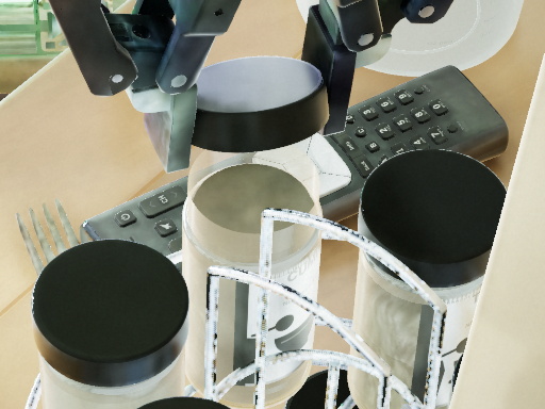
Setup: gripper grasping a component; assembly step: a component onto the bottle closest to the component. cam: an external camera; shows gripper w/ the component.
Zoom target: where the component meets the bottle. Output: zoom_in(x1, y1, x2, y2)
zoom_in(60, 30, 350, 320)
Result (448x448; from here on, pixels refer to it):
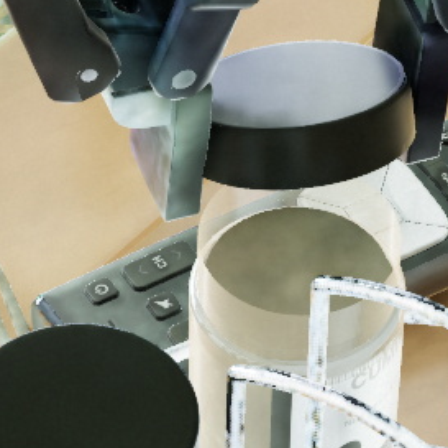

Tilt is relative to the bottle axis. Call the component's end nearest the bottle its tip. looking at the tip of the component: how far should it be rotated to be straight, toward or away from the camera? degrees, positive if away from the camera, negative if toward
+23°

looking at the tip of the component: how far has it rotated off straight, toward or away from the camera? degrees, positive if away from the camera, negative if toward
-23°

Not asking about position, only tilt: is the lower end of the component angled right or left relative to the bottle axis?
right

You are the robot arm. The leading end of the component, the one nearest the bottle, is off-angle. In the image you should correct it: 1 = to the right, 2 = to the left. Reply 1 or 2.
2

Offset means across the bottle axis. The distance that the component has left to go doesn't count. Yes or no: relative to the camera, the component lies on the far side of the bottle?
Yes

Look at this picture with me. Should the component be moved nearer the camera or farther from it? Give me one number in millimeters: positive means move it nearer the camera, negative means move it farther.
+12 mm

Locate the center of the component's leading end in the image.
x=299, y=142

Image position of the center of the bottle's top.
x=297, y=276

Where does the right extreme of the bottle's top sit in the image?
x=392, y=280

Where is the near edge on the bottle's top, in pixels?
x=295, y=349

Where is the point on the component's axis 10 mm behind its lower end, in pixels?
x=294, y=94

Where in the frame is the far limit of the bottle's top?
x=300, y=206

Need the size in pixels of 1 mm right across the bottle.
5.1

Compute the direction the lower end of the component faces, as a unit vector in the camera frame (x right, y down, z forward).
[0.09, 0.90, 0.43]

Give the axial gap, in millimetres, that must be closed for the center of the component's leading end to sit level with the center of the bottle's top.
25 mm

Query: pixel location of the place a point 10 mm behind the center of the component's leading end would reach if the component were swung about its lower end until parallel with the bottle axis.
x=300, y=106

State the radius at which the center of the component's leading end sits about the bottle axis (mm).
13
